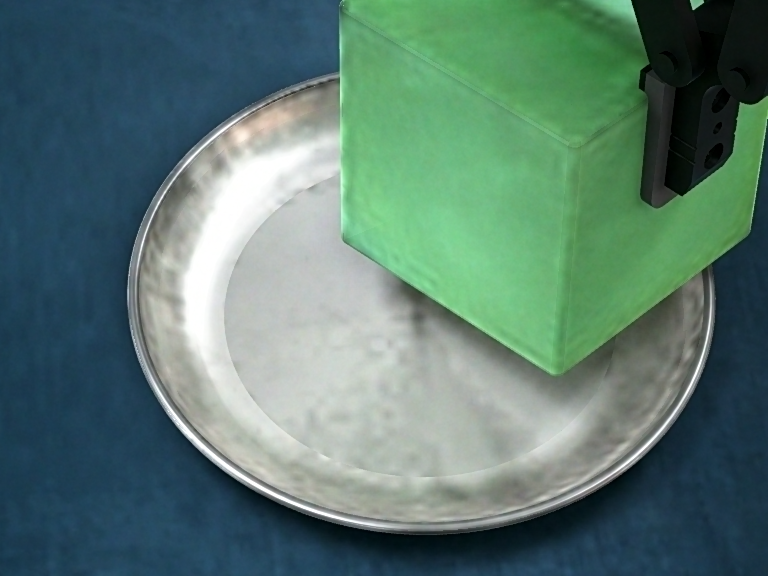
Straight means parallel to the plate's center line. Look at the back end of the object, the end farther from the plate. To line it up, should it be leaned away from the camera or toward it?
Toward it
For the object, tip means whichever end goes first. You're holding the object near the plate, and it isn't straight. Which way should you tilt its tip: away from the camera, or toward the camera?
away
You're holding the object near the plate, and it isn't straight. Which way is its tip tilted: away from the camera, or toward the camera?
toward
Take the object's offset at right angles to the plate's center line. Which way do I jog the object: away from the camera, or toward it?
toward
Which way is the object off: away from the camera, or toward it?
away
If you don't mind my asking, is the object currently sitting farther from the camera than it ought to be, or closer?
farther
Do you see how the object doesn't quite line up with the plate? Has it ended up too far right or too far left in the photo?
It's ended up too far right.
